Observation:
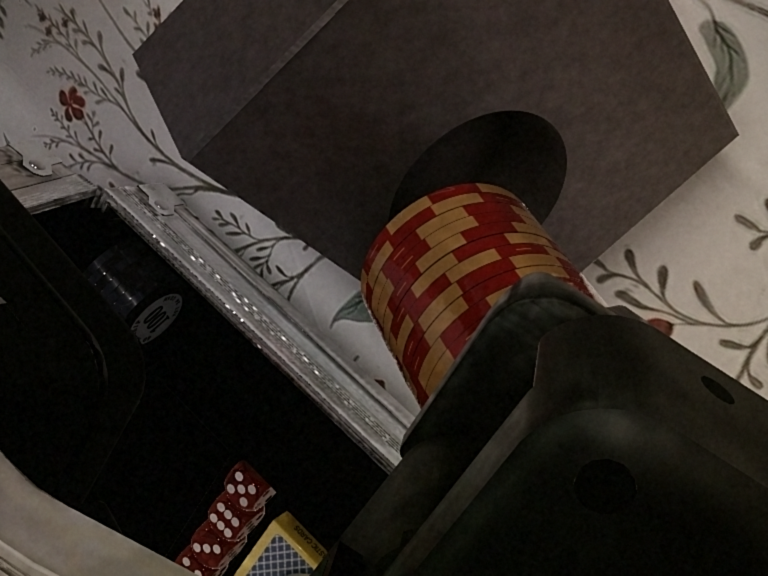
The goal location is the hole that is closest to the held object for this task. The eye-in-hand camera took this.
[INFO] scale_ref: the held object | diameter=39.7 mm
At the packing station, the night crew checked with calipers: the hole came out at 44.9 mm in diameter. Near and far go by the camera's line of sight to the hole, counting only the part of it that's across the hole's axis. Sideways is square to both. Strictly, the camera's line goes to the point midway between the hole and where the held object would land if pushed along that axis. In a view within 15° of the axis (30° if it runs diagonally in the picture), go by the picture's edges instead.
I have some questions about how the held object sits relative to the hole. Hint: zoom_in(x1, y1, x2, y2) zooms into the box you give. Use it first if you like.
zoom_in(250, 0, 720, 470)
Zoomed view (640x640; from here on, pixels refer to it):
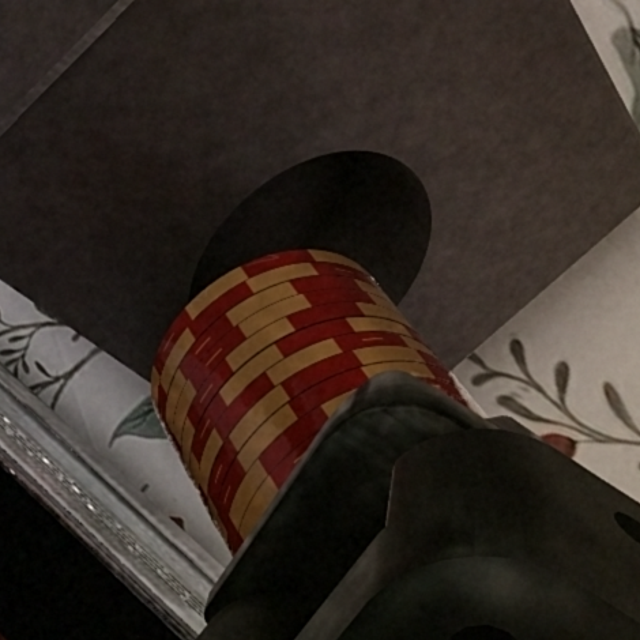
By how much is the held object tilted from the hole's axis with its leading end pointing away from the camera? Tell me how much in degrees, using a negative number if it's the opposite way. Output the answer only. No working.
+4
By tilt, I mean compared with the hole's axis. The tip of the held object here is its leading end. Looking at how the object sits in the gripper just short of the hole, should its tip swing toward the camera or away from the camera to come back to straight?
Its tip should swing 4° toward the camera.
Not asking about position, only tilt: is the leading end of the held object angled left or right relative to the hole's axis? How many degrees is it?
Right, 1 degree
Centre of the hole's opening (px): [313, 271]
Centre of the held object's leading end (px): [270, 357]
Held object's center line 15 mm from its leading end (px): [311, 418]
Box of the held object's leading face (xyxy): [150, 249, 384, 453]
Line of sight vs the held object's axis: 46 degrees
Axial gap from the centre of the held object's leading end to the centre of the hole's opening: 13.3 mm
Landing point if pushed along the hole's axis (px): [233, 306]
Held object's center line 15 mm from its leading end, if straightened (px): [316, 420]
